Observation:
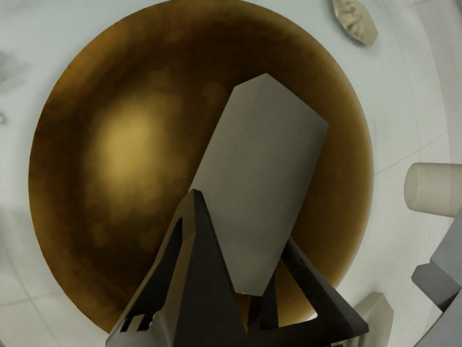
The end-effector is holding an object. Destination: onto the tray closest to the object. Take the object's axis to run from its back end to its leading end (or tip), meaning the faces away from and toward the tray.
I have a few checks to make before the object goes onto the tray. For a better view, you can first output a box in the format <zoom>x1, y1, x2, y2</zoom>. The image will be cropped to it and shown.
<zoom>80, 40, 340, 300</zoom>
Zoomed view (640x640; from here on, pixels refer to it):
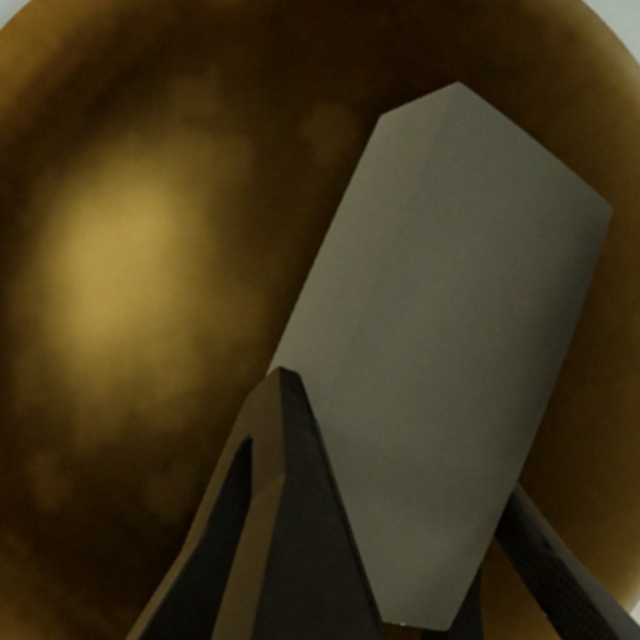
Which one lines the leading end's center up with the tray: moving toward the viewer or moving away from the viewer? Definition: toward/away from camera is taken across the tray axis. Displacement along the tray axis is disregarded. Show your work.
Leading end at [383, 353], tray at [374, 371]
Gap along the axis ≈ 5.7 mm
Pushed straight on, it lands at [373, 350]
Its miss has a component of 5.7 px toward the viewer
Scale that way ≈ 3.68 px/mm
Offset = 5.7 / 3.68 = 1.5 mm
So: away
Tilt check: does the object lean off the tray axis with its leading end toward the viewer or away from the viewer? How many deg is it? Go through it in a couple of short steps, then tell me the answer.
If it were straight, the object would be seen about 25° from end-on
It's seen about 31° from end-on
Its back end leans 31 - 25 = 6° away from the viewer, so its leading end points toward the viewer
So: 6 degrees toward
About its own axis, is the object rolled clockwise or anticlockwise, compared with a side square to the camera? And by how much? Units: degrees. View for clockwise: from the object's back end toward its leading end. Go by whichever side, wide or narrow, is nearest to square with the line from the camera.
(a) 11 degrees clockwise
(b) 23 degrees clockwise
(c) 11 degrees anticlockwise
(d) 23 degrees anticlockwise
a
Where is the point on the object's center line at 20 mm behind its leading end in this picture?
[431, 364]
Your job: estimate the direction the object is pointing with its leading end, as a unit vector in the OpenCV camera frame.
[-0.49, -0.08, 0.87]
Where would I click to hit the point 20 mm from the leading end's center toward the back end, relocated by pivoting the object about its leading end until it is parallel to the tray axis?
[423, 362]
